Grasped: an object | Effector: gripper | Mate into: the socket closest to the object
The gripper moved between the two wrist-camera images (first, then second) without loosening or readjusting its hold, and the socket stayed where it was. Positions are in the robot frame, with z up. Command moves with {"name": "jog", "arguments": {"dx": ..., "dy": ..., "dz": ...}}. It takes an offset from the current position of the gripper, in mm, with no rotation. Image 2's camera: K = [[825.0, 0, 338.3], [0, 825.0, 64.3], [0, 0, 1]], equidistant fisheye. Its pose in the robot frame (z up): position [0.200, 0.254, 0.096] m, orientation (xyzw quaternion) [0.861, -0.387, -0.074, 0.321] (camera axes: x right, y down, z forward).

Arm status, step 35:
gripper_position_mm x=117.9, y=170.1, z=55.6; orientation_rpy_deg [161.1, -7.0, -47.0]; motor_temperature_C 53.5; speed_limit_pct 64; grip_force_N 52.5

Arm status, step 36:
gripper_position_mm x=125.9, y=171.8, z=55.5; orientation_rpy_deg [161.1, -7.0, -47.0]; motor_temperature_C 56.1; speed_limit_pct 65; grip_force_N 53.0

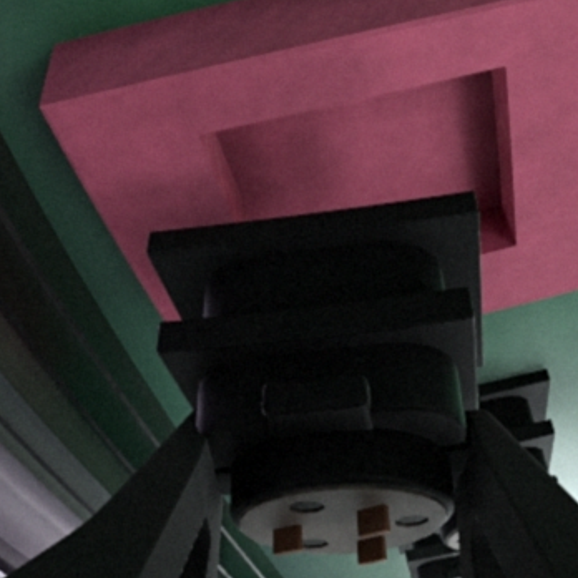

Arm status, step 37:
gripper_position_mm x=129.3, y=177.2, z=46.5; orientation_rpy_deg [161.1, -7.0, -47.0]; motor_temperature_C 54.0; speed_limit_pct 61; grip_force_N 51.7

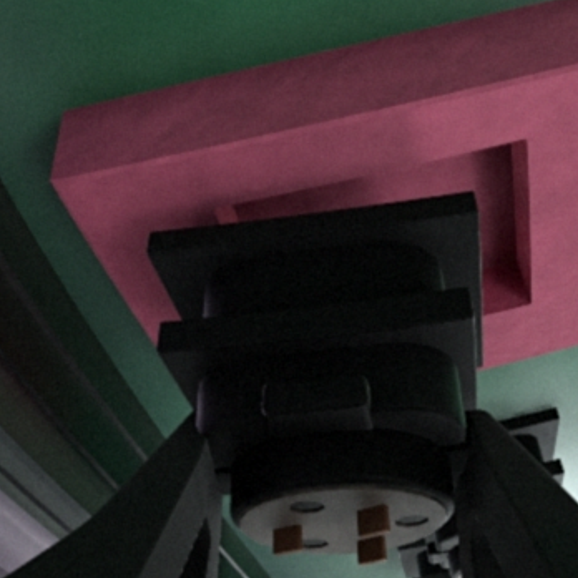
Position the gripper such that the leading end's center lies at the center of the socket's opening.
{"name": "jog", "arguments": {"dx": 4.9, "dy": -9.8, "dz": -8.0}}

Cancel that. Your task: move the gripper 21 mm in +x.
{"name": "jog", "arguments": {"dx": 21.0, "dy": 0.0, "dz": 0.0}}

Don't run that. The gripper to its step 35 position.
{"name": "jog", "arguments": {"dx": -11.4, "dy": -7.1, "dz": 9.1}}
